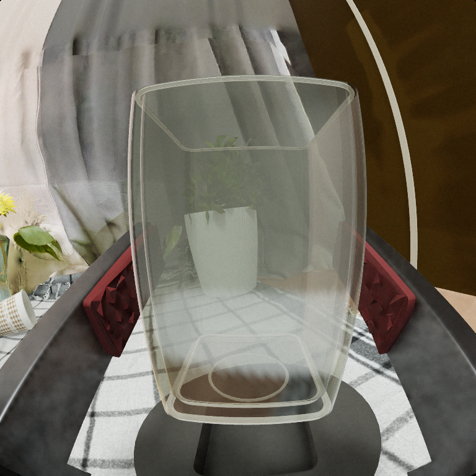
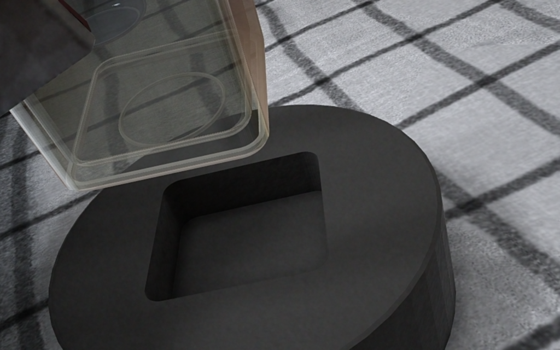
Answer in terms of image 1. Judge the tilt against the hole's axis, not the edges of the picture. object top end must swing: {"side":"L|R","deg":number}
{"side":"L","deg":5.7}
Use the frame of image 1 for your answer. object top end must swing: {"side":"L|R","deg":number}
{"side":"L","deg":5.7}
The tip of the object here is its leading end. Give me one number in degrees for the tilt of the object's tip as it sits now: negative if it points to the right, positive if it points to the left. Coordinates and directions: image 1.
+5.7°
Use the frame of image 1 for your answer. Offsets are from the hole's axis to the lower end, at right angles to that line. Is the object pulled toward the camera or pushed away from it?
pulled
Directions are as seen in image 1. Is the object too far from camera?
No
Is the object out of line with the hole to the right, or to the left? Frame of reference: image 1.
right
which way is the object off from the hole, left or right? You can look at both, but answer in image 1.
right
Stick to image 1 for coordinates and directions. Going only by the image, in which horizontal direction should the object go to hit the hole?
Leftward
